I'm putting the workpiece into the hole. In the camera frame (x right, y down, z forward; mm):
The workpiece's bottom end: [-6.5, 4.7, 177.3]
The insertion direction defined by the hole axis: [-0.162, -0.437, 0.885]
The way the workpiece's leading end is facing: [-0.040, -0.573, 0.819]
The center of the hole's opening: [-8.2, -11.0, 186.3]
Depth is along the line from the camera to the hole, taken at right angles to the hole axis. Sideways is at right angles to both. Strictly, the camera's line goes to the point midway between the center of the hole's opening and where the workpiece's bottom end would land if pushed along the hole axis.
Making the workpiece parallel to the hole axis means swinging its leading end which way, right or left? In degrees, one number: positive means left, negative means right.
9
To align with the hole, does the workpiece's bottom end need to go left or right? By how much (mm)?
right, 3.2 mm
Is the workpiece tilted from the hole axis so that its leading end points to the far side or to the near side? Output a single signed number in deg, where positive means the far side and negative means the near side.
-7
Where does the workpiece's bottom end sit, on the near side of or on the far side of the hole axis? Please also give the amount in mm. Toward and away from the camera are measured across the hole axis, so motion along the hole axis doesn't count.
far side, 9.6 mm
